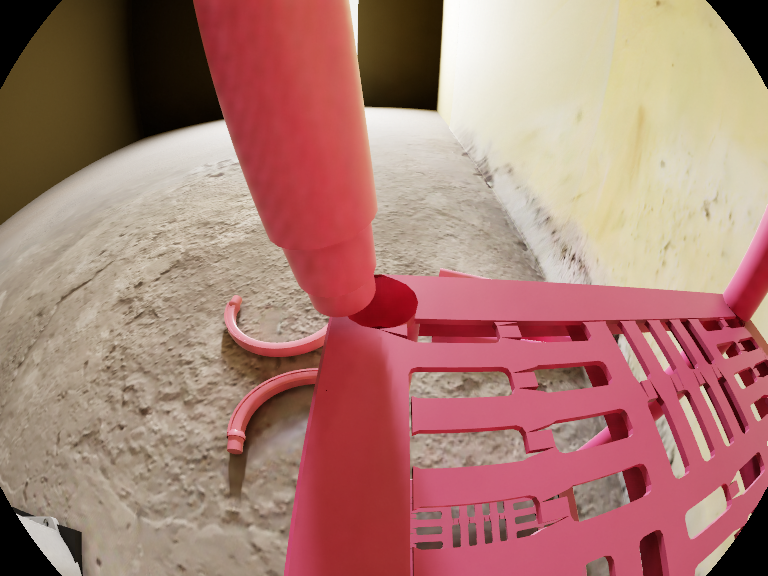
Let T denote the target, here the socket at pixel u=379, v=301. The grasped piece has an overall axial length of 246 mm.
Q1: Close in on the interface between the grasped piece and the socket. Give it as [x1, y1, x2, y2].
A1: [110, 110, 500, 500]
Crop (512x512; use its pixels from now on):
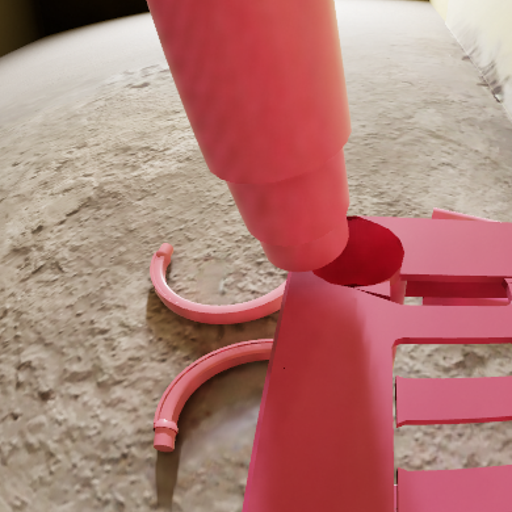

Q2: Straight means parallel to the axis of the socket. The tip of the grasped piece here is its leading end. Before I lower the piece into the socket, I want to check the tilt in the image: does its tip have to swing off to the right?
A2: No

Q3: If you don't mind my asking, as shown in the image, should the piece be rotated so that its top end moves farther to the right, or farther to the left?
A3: Its top end should move 7.7° farther to the right.

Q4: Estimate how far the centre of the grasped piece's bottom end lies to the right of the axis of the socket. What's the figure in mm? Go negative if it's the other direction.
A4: -10.1

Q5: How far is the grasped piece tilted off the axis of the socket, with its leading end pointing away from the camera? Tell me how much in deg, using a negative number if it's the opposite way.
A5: 6.6

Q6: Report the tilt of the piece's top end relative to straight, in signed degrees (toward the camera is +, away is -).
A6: +6.6°
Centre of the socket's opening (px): [354, 250]
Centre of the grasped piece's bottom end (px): [305, 237]
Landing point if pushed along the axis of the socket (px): [306, 253]
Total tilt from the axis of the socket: 10.2°
